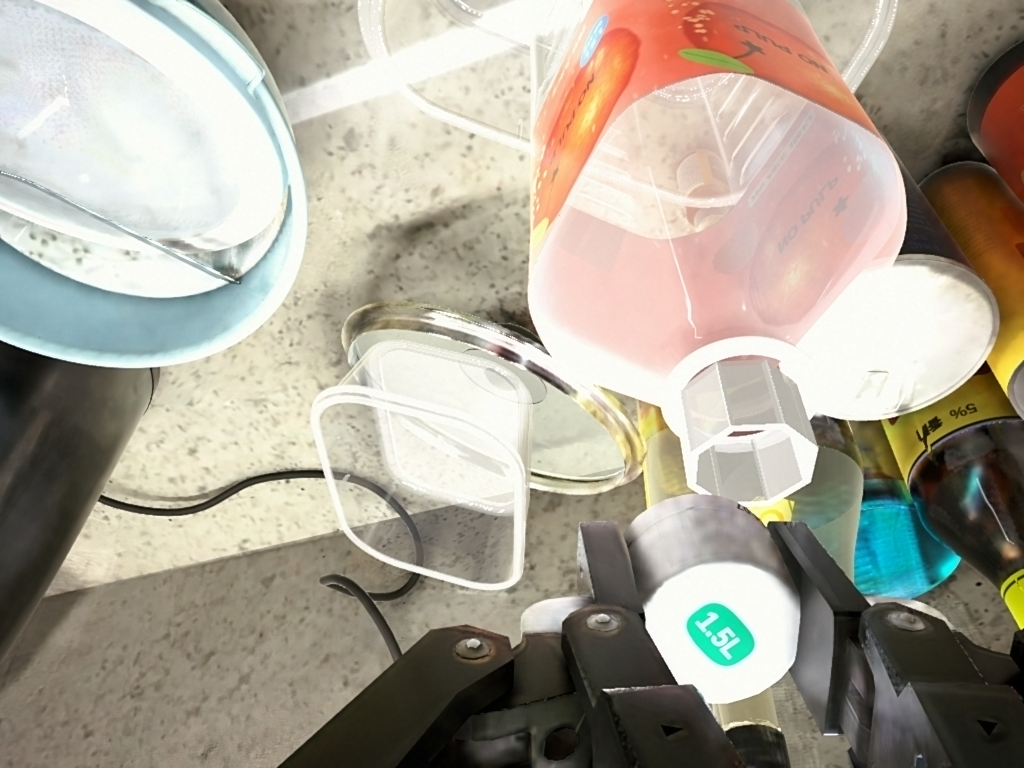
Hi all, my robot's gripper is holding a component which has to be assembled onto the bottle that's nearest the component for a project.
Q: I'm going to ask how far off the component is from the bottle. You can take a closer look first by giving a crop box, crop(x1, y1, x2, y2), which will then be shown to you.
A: crop(540, 378, 930, 768)
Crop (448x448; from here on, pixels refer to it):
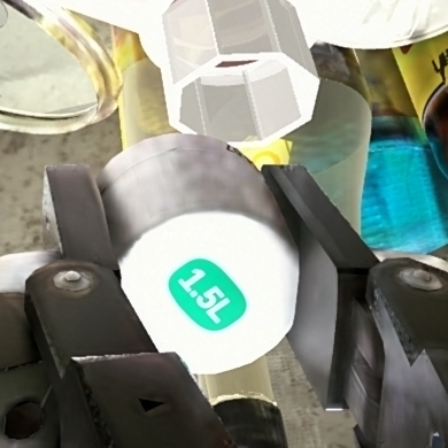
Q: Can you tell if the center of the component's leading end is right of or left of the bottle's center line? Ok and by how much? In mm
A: Left, 14 mm
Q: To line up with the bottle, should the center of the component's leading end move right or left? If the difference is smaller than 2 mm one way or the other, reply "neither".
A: Right
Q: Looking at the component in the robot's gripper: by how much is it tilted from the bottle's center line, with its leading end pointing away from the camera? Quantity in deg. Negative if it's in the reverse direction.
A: 23
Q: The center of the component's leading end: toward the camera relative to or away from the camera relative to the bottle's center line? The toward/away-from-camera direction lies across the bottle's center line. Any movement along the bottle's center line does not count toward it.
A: Away
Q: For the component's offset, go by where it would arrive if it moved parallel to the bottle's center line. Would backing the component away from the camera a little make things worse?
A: Yes
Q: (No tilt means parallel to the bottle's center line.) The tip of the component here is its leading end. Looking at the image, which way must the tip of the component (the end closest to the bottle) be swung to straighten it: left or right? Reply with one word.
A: right
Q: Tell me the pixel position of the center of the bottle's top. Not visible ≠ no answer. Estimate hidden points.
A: (242, 103)
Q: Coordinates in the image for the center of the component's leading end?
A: (177, 215)
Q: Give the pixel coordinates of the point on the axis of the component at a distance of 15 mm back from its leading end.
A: (196, 266)
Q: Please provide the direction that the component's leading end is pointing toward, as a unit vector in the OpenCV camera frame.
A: [0.00, -0.32, 0.95]
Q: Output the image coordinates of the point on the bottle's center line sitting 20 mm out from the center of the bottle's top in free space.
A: (265, 200)
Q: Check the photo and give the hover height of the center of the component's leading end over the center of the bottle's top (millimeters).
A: 14 mm
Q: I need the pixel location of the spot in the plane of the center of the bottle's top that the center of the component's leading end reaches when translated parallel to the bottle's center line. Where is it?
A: (167, 151)
